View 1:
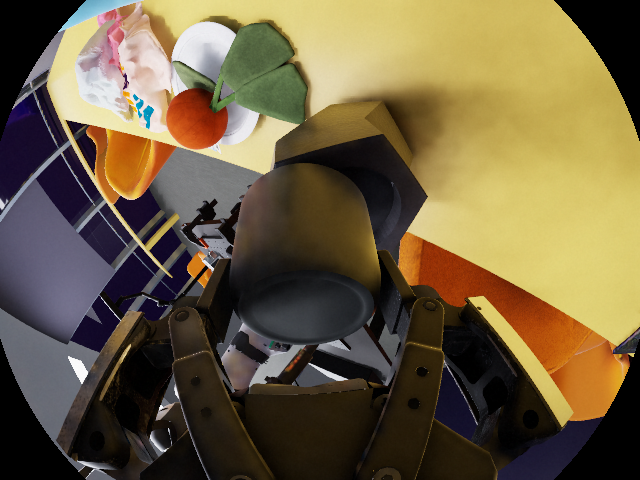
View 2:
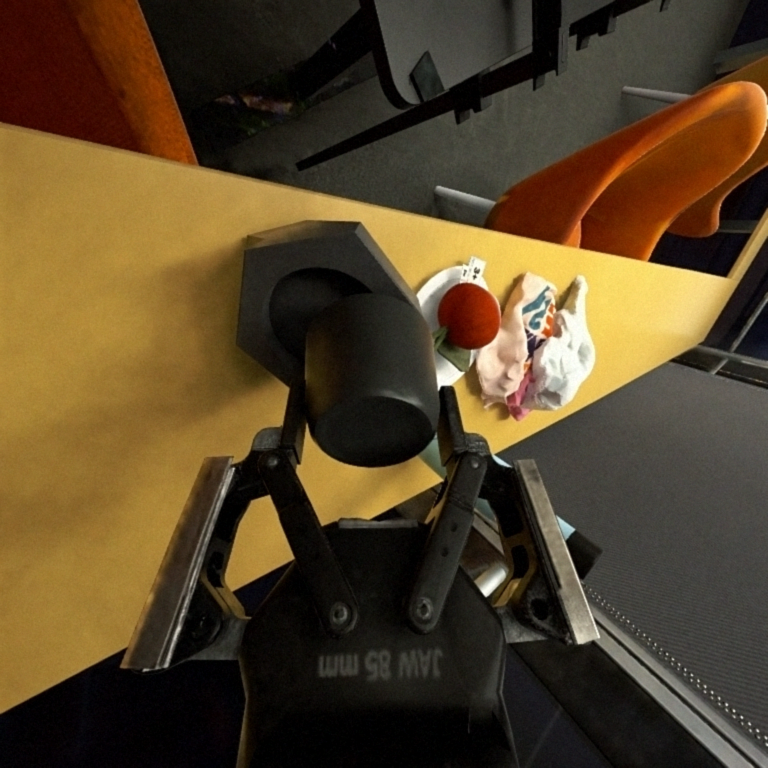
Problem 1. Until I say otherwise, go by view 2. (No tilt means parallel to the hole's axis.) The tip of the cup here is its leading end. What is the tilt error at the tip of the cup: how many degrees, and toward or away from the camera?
6° toward the camera

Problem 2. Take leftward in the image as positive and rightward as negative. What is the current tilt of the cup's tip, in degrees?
5°

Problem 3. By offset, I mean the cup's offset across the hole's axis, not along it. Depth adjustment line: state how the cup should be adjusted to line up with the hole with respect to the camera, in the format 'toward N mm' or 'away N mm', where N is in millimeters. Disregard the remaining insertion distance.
toward 1.3 mm

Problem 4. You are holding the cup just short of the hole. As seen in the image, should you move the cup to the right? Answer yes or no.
No

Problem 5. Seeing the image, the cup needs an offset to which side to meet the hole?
The left
